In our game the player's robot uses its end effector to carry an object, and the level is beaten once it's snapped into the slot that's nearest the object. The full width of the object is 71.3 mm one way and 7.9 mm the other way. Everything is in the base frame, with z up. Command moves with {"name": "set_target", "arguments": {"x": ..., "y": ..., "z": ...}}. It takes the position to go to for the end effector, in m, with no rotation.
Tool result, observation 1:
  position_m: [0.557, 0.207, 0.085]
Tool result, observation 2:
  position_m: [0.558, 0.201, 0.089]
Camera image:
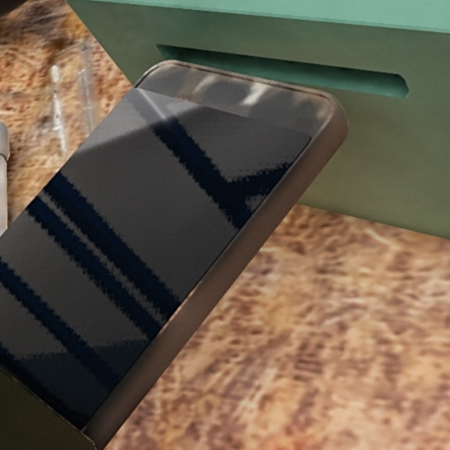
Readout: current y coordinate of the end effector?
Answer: 0.201 m

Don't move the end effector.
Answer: {"name": "set_target", "arguments": {"x": 0.558, "y": 0.201, "z": 0.089}}

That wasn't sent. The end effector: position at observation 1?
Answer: [0.557, 0.207, 0.085]
